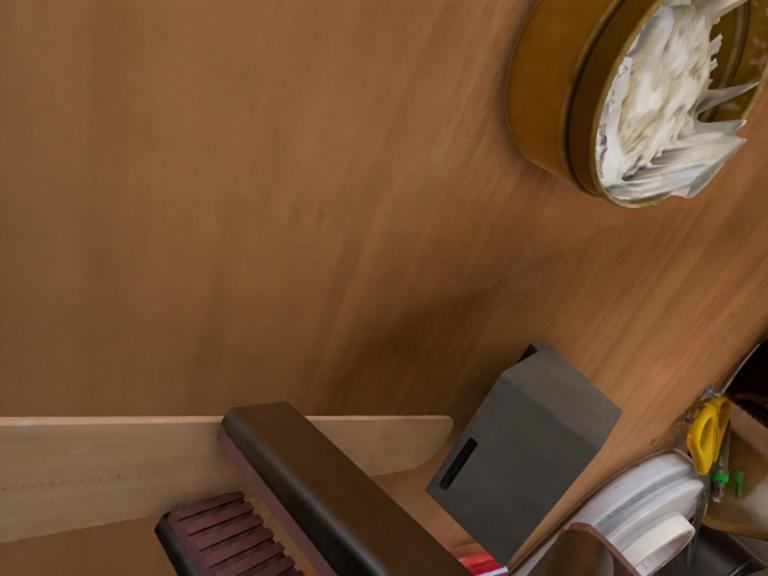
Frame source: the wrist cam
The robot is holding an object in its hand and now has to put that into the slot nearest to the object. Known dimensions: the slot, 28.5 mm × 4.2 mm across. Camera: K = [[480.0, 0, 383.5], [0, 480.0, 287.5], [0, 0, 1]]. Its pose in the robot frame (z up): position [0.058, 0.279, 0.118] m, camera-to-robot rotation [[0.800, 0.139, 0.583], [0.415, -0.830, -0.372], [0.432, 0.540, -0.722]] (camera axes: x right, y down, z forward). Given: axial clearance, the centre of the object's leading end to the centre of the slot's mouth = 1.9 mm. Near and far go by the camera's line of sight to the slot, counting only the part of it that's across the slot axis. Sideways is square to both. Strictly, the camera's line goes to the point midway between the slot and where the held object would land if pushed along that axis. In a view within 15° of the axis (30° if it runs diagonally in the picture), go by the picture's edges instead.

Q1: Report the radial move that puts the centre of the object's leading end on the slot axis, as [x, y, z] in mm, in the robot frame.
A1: [3.7, -5.0, 8.9]
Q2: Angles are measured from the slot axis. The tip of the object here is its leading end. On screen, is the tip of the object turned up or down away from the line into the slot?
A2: down
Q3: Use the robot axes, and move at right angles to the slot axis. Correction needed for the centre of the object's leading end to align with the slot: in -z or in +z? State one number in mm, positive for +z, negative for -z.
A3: 8.9
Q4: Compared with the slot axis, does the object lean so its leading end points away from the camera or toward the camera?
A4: Away
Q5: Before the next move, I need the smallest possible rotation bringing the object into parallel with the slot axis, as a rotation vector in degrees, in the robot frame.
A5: [6, 9, 14]
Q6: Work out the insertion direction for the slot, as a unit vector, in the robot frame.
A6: [0.92, 0.00, -0.38]
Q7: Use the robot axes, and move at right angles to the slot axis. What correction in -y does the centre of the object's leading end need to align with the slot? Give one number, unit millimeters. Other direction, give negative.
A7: 5.0
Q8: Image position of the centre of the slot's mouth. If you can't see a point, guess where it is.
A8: (457, 464)
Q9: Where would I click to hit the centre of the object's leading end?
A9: (443, 441)
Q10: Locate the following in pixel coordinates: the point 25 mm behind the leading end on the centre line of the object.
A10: (412, 444)
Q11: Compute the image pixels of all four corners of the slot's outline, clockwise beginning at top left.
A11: (470, 436), (478, 443), (445, 492), (437, 484)
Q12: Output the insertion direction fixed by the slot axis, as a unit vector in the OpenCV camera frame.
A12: [0.57, -0.08, 0.82]
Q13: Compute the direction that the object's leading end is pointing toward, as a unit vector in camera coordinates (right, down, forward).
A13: [0.55, 0.22, 0.81]
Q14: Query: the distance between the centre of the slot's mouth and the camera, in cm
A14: 21.1 cm
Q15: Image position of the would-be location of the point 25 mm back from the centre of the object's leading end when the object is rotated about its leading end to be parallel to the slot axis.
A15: (410, 464)
